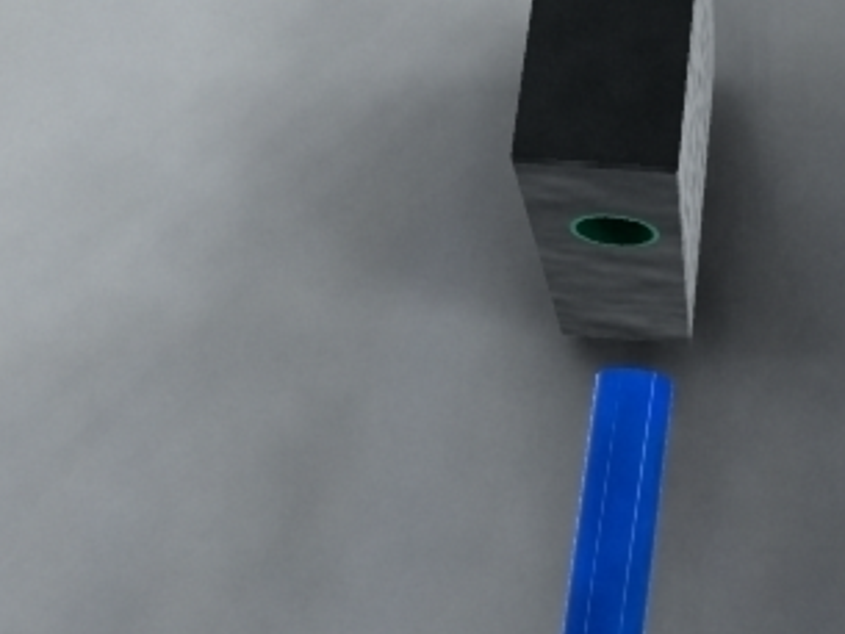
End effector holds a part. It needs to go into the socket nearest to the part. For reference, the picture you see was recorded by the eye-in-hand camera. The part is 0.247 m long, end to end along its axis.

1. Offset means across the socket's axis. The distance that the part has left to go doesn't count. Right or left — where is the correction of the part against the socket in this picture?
Left

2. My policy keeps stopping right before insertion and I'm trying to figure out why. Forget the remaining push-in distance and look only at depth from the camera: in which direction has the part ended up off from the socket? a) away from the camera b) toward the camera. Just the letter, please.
b

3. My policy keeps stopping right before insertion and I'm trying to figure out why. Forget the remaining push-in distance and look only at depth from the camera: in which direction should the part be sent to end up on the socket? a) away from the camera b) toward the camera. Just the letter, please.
a

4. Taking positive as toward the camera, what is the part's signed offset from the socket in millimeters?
+11.6 mm
